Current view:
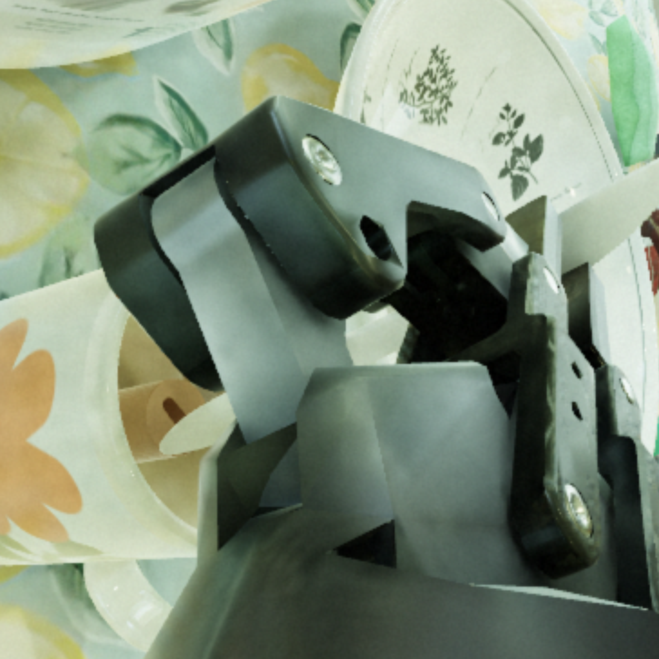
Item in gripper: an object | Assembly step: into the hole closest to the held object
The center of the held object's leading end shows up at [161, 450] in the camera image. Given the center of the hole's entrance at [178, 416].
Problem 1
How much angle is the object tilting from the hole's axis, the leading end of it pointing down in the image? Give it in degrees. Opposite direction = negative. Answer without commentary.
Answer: 13.3

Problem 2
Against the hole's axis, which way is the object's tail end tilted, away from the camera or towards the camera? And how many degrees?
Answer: 4.4 degrees away

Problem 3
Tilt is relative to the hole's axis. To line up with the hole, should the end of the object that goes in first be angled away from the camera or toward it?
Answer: away

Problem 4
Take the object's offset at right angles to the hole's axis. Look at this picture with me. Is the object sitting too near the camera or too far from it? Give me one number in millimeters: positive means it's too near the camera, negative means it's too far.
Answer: +16.2 mm

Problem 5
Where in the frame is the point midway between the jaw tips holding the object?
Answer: [534, 264]

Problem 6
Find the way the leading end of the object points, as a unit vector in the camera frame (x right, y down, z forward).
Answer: [-0.81, 0.42, 0.41]

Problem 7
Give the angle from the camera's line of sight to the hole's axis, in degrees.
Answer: 40.5

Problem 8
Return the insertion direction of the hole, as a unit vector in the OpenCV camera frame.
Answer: [-0.84, 0.19, 0.51]

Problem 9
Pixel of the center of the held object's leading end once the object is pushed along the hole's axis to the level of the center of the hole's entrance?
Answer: [137, 454]

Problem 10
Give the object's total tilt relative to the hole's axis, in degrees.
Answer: 14.0
